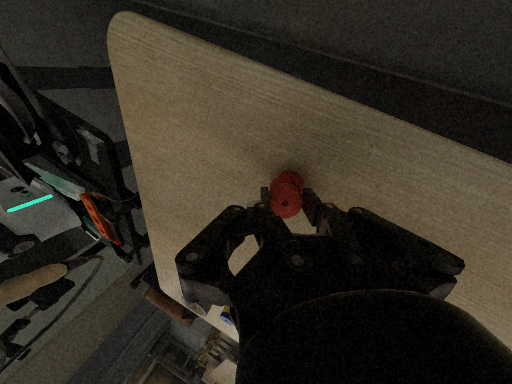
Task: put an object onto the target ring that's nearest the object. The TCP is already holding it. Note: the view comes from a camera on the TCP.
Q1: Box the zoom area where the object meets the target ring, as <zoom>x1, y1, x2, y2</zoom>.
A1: <zoom>250, 140, 350, 240</zoom>
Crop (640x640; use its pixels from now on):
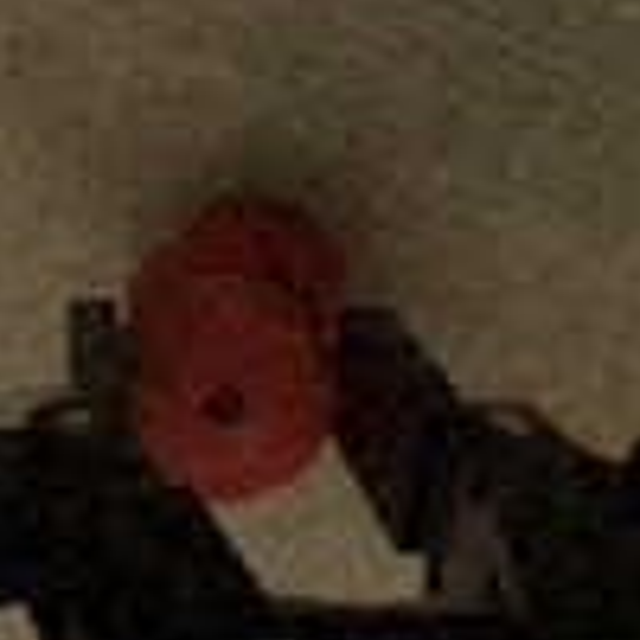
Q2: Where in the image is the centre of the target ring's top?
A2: (221, 327)
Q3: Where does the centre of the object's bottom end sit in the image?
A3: (212, 380)
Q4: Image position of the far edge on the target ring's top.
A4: (187, 399)
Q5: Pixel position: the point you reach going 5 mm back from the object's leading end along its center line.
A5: (218, 392)
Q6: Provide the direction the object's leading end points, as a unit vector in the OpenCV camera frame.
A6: [-0.03, -0.34, 0.94]
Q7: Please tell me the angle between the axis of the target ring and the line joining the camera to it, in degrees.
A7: 35°
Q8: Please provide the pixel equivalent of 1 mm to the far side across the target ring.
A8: 4.6
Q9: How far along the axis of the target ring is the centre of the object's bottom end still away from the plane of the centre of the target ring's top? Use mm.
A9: 17.9 mm
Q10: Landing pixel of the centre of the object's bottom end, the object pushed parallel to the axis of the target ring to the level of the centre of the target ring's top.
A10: (239, 324)
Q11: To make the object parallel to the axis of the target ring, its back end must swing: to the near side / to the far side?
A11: far side
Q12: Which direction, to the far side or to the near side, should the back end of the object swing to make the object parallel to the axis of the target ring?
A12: far side
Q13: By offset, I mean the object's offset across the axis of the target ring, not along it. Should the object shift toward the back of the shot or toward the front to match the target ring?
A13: Toward the back
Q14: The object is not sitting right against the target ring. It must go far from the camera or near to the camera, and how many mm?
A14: Far from the camera, by 2.1 mm.
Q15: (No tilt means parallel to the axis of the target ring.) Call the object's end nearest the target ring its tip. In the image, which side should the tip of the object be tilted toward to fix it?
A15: Right
